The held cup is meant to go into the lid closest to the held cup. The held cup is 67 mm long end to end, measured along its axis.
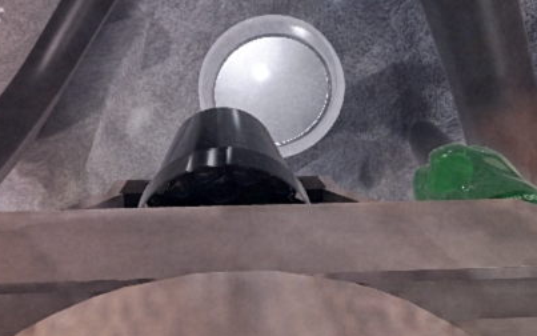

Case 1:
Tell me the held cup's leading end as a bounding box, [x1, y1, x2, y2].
[171, 106, 273, 195]
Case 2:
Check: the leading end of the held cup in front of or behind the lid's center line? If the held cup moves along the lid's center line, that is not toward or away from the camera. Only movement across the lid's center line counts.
Behind
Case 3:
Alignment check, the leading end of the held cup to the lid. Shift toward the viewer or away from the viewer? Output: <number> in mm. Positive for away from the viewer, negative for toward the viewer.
-24.9
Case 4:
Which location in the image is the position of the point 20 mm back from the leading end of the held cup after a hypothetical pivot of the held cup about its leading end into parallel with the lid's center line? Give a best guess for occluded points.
(222, 175)
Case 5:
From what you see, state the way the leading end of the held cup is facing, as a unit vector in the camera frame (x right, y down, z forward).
[-0.05, -0.49, 0.87]
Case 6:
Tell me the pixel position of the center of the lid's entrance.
(272, 97)
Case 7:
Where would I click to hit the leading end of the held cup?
(222, 153)
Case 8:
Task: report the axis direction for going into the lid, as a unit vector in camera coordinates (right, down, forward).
[-0.03, -0.51, 0.86]
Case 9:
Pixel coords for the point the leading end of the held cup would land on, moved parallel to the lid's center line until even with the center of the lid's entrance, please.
(222, 149)
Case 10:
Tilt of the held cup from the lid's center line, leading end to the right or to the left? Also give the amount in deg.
Left, 1°
